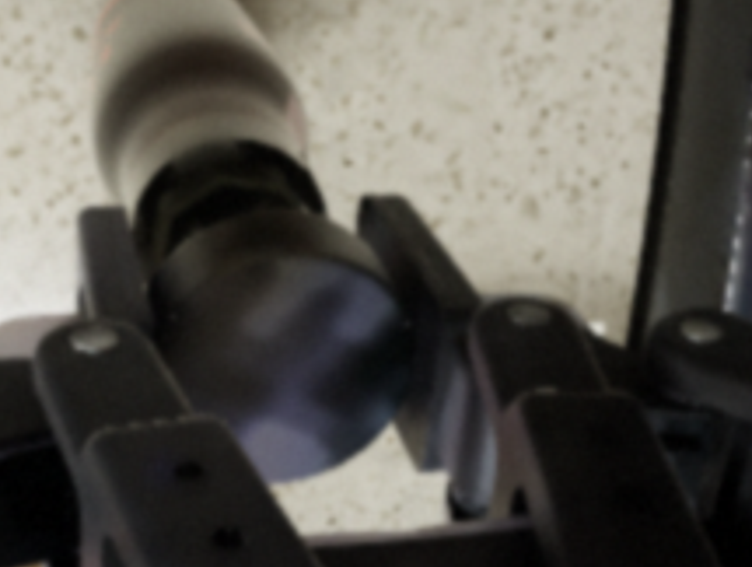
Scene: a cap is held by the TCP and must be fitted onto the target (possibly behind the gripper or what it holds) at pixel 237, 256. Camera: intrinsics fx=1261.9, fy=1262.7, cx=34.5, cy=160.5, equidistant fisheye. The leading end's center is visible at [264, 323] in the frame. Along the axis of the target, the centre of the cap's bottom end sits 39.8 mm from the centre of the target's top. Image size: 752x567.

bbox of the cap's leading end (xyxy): [134, 206, 389, 429]
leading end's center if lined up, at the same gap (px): [271, 367]
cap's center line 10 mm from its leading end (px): [279, 367]
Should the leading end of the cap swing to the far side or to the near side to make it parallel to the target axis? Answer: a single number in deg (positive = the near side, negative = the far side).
-9
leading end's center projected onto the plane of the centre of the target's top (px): [231, 219]
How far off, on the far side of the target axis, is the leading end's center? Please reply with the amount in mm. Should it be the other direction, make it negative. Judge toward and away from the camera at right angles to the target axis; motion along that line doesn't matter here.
-6.1
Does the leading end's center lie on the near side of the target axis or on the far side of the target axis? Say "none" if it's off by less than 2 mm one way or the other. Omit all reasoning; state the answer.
near side
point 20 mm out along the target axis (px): [252, 306]
